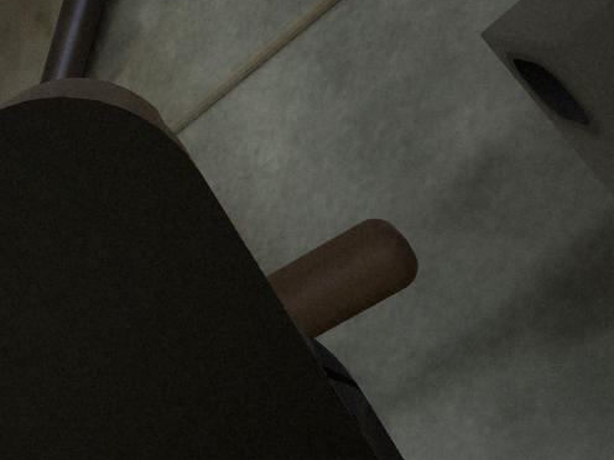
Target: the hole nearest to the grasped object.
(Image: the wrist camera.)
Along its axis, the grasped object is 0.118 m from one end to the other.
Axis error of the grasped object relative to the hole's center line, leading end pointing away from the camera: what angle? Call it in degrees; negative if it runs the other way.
5
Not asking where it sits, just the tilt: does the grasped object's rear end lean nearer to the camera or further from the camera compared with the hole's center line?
nearer
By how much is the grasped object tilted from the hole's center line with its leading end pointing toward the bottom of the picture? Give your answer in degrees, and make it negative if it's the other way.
10
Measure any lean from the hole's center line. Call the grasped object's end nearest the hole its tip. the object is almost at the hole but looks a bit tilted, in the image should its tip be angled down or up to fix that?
its tip should be angled up.
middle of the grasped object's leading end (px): x=405, y=241
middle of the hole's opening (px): x=550, y=91
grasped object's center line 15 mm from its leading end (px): x=319, y=289
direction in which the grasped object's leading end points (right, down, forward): [0.84, -0.51, -0.17]
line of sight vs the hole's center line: 78°
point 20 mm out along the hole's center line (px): x=438, y=181
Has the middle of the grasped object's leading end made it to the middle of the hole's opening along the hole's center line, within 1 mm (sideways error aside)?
no
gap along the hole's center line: 29.4 mm
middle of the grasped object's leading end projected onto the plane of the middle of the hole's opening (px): x=566, y=112
